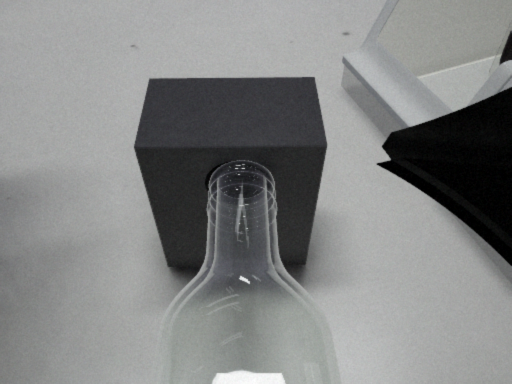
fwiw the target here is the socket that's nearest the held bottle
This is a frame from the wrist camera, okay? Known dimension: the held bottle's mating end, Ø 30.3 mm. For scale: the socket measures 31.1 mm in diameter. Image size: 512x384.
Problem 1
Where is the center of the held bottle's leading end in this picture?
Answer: (241, 181)

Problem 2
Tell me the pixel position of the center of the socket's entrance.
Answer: (238, 184)

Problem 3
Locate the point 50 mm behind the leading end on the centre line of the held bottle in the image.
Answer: (242, 277)

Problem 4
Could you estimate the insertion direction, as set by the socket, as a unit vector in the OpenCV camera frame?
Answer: [-0.02, -0.76, 0.65]

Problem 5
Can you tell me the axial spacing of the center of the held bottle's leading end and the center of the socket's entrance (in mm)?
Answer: 2.7 mm

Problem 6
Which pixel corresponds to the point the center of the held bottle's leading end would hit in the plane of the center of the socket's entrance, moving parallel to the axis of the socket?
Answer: (241, 177)

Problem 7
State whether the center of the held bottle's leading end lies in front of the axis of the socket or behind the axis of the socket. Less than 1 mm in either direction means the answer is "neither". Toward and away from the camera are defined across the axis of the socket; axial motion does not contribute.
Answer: in front

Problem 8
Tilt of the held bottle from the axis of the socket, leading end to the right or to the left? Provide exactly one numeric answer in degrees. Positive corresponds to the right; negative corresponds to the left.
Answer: 0

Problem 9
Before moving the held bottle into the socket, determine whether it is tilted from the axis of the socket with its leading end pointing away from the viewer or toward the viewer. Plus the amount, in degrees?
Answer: away, 1°
